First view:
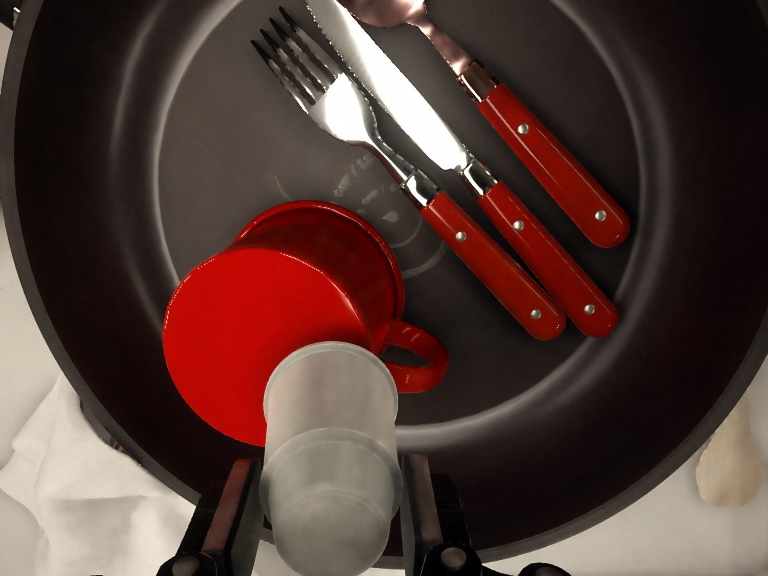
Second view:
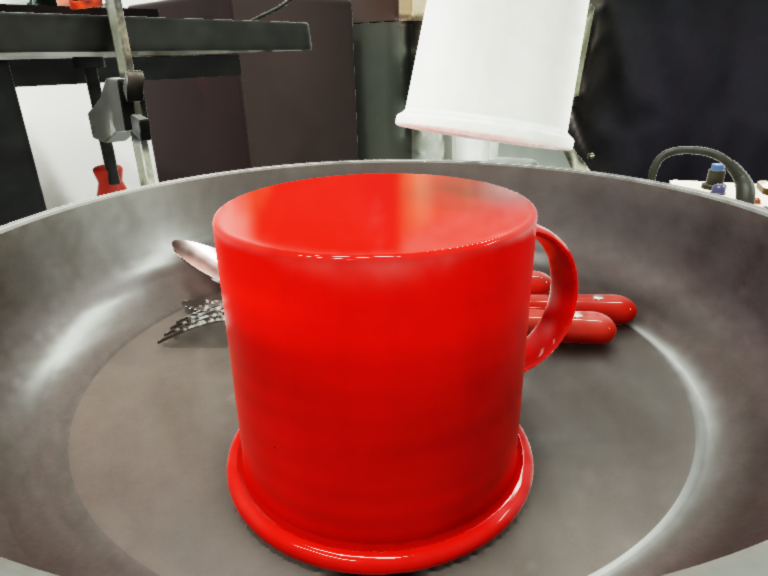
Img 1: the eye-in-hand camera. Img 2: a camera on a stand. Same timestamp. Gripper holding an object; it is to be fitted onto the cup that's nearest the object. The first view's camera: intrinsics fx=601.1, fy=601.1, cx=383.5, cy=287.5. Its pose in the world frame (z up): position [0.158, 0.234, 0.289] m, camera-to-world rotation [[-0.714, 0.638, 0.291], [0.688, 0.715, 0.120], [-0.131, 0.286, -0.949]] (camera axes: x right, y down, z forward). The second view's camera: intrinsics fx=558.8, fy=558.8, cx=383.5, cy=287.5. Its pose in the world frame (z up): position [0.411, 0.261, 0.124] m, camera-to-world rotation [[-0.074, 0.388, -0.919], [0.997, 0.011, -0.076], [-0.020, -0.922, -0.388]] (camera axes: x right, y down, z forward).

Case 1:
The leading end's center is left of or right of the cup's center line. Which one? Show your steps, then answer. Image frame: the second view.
Leading end at [481, 137], cup at [375, 203]
Gap along the axis ≈ 14.4 mm
Pushed straight on, it lands at [479, 191]
Its miss has a component of 103.7 px right
Scale that way ≈ 3.78 px/mm
Offset = 103.7 / 3.78 = 27.4 mm
Answer: right

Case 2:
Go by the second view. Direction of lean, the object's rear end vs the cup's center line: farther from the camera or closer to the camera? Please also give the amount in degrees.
farther, 9°

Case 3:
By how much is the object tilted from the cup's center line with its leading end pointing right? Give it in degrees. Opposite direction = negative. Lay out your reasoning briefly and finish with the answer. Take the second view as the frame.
Leading end at [481, 137]
30 mm back along its center line: [504, 15]
If it were straight, that would be at [487, 11]
The difference has a component of 18.5 px right
At about 4.1 px/mm, that's 18.5 / 4.1 = 4.5 mm
Its rear end leans asin(4.5 / 30) = 9° that way, so its leading end points left
Answer: -9

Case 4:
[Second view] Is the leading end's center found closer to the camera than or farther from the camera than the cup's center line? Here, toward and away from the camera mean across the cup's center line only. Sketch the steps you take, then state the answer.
The second view: leading end at [481, 137], cup at [375, 203]
The first view: leading end at [331, 402], cup at [264, 353]
Let g be the gap along the axis, d the offset away from the second view's camera, and s the offset to the right in the second view
s ≈ 27.5 mm
In the second view it looks 16.5 mm out along the axis: 0.97 g + 0.24 d - 0.02 s = 16.5
In the first view it looks -1.2 mm out along the axis: 0.49 g - 0.86 d + 0.11 s = -1.2
Solving: g = 14.3 mm, d = 13.1 mm
Answer: farther

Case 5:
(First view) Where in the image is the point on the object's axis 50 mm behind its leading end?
[331, 489]

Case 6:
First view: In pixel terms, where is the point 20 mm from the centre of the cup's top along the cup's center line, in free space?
[245, 376]

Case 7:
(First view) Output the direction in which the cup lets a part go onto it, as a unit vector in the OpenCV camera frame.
[0.13, -0.29, 0.95]

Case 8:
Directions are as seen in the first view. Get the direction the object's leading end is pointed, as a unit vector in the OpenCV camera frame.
[-0.08, -0.29, 0.95]

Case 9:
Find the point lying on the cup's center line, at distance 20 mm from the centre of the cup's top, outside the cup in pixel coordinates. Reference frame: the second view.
[373, 123]

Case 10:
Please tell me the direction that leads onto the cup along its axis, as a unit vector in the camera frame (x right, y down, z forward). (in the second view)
[0.02, 0.92, 0.39]

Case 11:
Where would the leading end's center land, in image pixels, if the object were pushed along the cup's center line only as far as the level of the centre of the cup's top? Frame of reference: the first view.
[339, 384]

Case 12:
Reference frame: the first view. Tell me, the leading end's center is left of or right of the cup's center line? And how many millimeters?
right, 28.5 mm

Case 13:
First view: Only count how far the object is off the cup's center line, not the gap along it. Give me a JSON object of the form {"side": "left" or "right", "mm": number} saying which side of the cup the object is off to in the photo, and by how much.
{"side": "right", "mm": 28.5}
